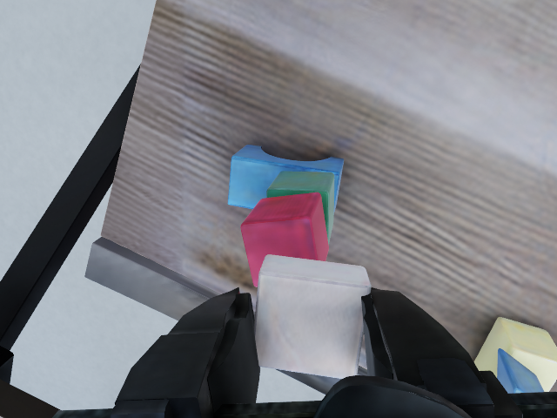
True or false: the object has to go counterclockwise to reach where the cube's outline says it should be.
True.
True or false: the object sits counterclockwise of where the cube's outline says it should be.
False.
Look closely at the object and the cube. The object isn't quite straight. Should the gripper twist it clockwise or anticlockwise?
anticlockwise
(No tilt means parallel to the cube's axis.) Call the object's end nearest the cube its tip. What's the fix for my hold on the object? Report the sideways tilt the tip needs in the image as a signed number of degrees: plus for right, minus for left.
4°
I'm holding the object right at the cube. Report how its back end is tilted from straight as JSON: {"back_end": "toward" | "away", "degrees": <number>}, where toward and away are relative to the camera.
{"back_end": "toward", "degrees": 11}
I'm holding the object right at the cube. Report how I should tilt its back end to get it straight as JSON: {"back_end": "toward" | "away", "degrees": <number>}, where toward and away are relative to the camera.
{"back_end": "away", "degrees": 11}
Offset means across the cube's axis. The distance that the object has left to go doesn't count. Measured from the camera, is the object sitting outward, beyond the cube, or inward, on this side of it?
Inward
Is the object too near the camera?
Yes
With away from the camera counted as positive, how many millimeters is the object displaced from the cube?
-8.3 mm
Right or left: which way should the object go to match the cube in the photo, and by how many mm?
Left, 15.6 mm
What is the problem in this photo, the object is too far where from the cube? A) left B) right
B
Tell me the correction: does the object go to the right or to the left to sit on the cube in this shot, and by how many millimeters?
To the left, 15.6 millimeters
